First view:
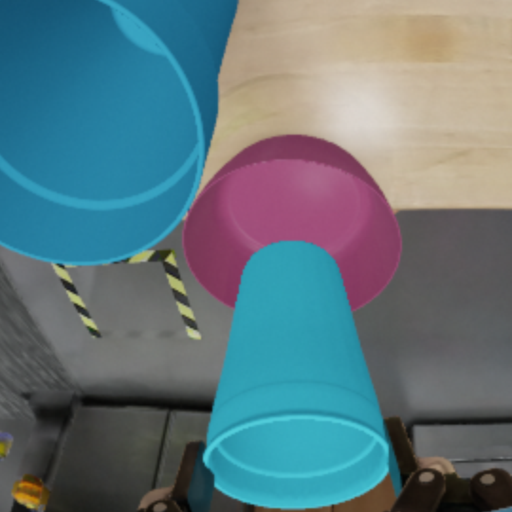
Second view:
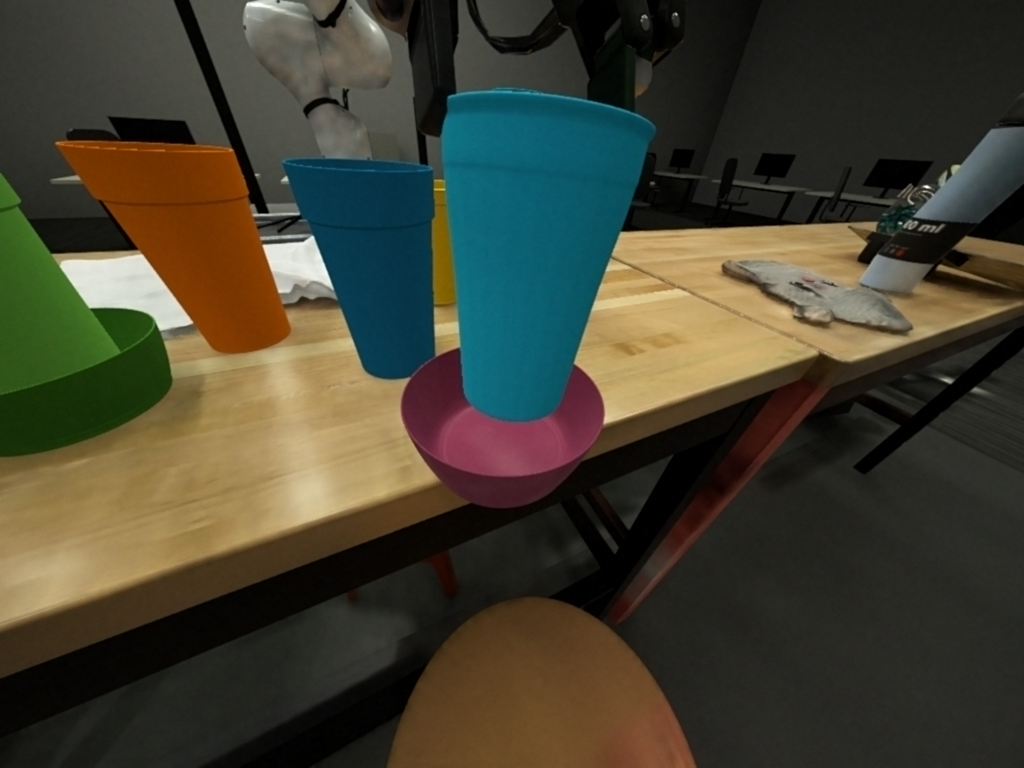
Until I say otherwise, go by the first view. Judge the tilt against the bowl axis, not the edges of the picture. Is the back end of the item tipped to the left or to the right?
right
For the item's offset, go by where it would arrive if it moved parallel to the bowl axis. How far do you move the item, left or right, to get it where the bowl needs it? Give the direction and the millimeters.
1.2 mm left
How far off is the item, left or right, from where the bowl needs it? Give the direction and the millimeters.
1.2 mm right
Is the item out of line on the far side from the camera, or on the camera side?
On the far side from the camera, 11.3 mm.
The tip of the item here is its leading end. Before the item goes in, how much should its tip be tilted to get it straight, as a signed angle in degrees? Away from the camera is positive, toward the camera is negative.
-5°
